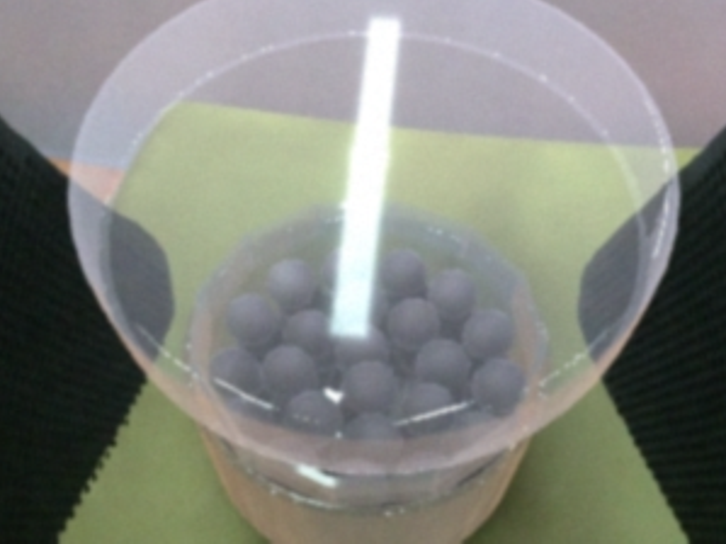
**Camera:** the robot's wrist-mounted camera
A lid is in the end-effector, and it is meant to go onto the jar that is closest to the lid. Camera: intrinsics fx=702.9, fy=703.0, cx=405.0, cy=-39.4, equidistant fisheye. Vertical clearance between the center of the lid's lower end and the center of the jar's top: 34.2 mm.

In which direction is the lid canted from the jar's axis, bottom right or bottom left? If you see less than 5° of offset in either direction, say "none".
none
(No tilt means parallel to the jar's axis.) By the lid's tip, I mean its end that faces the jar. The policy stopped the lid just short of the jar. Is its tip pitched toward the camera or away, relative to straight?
Its tip is pitched away from the camera.
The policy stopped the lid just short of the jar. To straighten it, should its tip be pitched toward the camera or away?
Its tip should be pitched toward the camera.
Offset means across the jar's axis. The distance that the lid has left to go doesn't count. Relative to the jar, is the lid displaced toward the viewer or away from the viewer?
Toward the viewer
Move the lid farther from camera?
Yes
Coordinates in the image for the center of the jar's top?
(367, 324)
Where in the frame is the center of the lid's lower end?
(373, 204)
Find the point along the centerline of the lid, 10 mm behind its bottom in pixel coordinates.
(373, 142)
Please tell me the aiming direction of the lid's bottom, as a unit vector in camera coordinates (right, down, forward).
[-0.03, 0.84, 0.54]
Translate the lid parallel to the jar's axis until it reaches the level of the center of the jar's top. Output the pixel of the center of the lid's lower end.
(369, 364)
